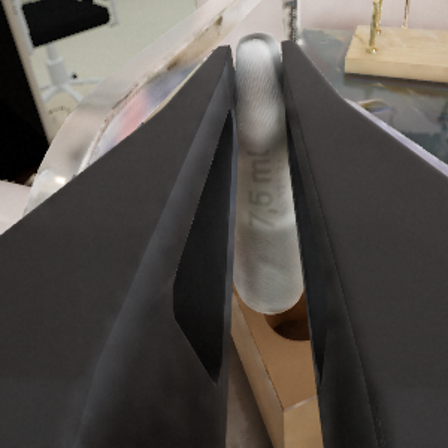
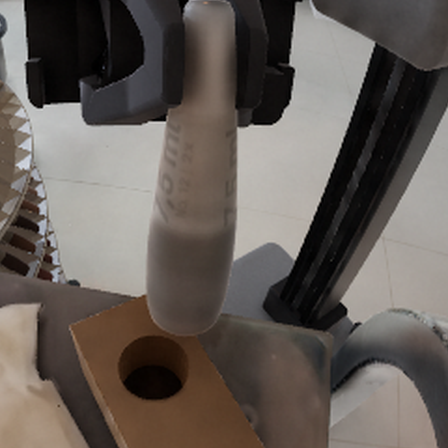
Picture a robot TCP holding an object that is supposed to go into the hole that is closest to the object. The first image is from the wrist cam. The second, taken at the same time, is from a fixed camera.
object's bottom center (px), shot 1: (269, 283)
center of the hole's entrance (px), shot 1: (296, 307)
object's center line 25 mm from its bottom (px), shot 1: (266, 234)
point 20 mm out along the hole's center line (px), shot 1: (296, 269)
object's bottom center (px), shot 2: (183, 310)
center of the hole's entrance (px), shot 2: (153, 366)
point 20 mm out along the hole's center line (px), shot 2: (155, 339)
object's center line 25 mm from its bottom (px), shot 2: (190, 250)
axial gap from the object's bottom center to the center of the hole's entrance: 0.023 m
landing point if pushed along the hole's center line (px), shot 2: (178, 344)
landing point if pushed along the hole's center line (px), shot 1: (271, 328)
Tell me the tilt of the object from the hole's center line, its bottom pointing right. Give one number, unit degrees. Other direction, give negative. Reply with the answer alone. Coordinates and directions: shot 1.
0
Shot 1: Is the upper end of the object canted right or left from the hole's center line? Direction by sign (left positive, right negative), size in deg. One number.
0
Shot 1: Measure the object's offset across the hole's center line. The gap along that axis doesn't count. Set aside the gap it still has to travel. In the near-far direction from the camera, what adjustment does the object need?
Move it farther from the camera.
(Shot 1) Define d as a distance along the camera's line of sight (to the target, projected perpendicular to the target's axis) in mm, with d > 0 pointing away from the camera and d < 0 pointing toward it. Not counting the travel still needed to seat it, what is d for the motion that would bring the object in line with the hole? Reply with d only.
8
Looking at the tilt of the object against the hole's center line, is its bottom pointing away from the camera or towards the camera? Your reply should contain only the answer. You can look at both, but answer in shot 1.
away
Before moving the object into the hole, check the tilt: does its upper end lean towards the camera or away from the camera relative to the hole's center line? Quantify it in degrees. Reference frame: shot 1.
7° towards
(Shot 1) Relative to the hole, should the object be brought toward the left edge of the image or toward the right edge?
It should be brought toward the right edge.
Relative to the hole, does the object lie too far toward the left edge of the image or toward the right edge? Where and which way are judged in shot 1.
It lies too far toward the left edge.
